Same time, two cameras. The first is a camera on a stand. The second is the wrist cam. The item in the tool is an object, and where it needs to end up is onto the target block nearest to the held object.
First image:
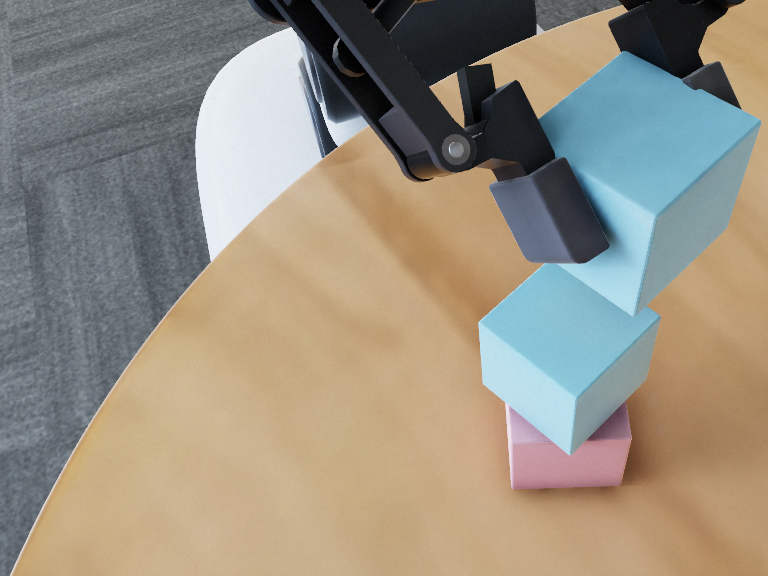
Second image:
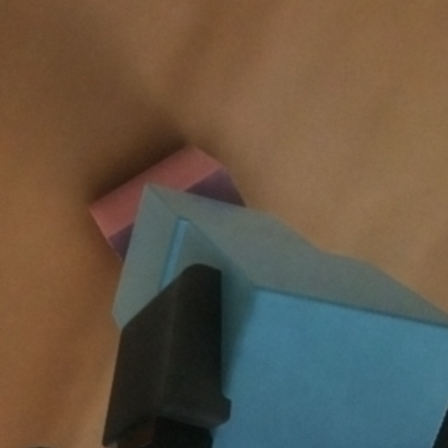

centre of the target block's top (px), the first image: (568, 318)
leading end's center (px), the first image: (620, 233)
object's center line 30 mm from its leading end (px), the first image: (639, 126)
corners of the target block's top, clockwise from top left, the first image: (476, 322), (561, 246), (663, 315), (576, 400)
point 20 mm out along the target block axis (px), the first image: (572, 267)
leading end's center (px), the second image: (255, 334)
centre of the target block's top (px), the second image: (233, 309)
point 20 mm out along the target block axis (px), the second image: (268, 350)
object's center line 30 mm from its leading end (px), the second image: (335, 428)
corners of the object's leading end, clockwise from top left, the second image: (186, 217), (370, 261), (312, 431), (133, 411)
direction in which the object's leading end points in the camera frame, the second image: [-0.38, -0.36, 0.85]
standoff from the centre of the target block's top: 30 mm
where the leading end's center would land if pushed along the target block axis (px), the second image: (204, 274)
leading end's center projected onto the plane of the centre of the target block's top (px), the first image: (609, 312)

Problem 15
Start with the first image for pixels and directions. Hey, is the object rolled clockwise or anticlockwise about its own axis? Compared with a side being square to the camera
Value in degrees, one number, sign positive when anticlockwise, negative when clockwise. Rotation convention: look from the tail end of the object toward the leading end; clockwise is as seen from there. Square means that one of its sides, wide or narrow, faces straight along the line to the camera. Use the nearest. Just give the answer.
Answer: -31

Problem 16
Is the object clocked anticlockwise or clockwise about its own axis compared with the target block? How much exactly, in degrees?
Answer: 0 degrees

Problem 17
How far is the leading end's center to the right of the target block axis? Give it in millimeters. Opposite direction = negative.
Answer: +9

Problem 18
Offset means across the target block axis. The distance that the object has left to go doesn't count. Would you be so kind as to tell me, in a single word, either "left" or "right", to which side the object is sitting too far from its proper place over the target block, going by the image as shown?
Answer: right

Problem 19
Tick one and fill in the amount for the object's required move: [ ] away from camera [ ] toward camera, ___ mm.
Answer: Toward camera, 3 mm

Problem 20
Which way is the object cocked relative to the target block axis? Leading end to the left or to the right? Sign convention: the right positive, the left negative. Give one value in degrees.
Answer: -1

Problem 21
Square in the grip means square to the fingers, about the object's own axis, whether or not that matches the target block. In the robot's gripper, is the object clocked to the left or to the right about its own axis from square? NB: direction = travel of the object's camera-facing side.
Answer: right

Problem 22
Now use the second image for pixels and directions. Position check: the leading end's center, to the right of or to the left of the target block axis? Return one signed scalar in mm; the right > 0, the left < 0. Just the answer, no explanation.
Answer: -5

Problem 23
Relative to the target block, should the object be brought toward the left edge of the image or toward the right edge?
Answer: It should be brought toward the right edge.
